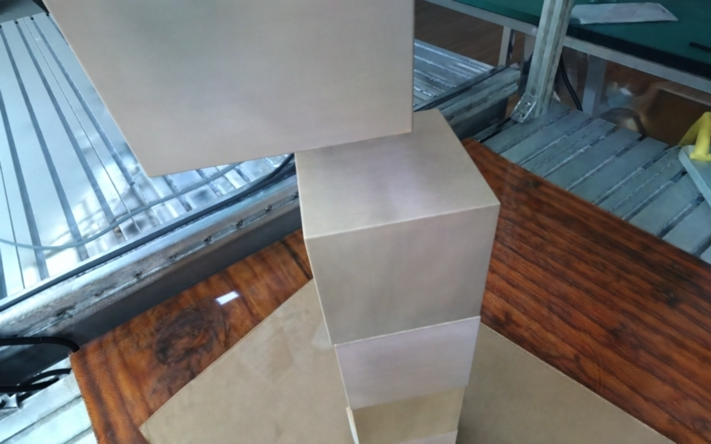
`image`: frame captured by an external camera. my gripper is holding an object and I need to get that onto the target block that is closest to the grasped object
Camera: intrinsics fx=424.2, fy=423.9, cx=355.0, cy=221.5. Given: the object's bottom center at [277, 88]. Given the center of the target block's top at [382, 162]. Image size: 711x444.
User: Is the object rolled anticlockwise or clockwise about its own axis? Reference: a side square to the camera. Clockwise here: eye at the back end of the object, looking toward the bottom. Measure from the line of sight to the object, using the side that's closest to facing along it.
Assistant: clockwise

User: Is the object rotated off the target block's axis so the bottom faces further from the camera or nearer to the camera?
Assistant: further

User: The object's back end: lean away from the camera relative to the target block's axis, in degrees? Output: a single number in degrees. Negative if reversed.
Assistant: -3.5

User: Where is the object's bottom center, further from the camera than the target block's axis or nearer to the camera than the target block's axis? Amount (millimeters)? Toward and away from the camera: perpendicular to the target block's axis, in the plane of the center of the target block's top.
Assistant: nearer, 8.8 mm

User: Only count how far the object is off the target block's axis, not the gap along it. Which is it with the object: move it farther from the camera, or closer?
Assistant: Move it farther from the camera, 8.8 mm.

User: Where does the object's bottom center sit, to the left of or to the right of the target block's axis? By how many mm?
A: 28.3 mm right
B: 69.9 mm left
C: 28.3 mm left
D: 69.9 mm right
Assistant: C

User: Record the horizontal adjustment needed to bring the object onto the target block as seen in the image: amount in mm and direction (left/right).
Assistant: 28.3 mm right
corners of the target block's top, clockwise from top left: [291, 131], [439, 106], [503, 203], [302, 239]
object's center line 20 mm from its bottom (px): [258, 11]
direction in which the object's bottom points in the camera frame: [0.09, 0.68, 0.73]
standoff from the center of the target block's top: 34.8 mm
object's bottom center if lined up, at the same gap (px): [377, 62]
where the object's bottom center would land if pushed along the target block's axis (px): [300, 189]
